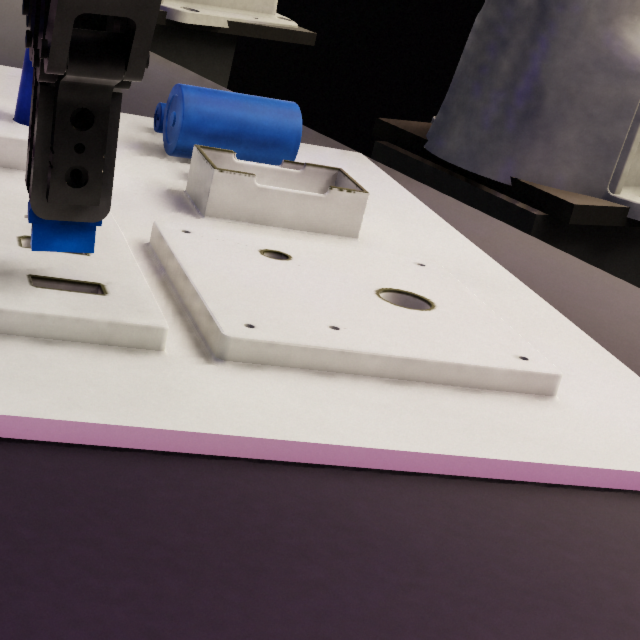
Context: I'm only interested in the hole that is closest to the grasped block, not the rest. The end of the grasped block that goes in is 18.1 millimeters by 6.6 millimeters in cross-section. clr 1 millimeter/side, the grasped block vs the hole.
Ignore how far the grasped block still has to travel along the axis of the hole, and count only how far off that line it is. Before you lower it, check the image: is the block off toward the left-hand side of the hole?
Yes
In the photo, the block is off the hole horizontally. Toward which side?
The left side
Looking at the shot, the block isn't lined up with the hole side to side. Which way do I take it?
Right
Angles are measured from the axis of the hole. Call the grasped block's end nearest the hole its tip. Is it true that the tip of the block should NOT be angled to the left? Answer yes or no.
no
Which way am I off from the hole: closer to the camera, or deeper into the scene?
Deeper into the scene.
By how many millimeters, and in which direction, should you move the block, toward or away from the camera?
3 mm toward the camera
